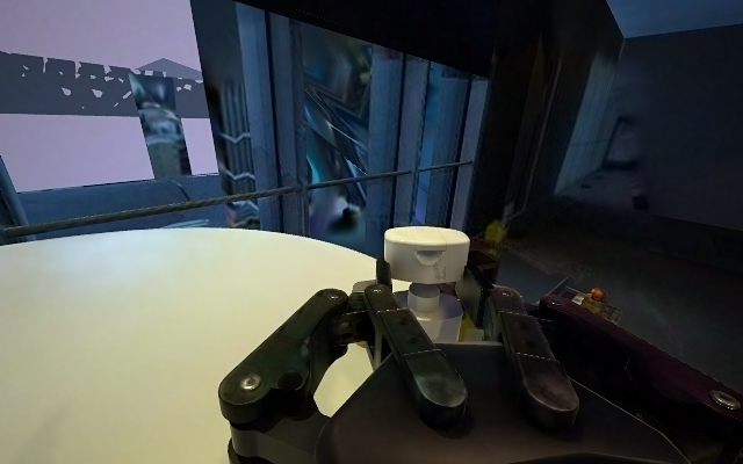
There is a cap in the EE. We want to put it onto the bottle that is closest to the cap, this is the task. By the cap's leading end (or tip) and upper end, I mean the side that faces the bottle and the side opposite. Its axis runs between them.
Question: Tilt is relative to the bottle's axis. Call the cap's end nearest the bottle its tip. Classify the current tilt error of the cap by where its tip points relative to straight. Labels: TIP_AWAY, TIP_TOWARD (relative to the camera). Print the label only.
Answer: TIP_TOWARD
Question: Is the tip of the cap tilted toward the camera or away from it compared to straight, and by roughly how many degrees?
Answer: Toward the camera, 2.9°
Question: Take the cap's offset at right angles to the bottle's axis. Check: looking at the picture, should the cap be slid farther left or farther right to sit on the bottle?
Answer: Farther right
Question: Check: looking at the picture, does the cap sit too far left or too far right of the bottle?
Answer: Too far left
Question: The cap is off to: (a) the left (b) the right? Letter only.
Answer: a
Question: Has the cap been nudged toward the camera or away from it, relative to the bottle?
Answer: Away from it
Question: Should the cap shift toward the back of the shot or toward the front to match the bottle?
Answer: Toward the front
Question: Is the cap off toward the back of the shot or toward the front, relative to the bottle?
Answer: Toward the back
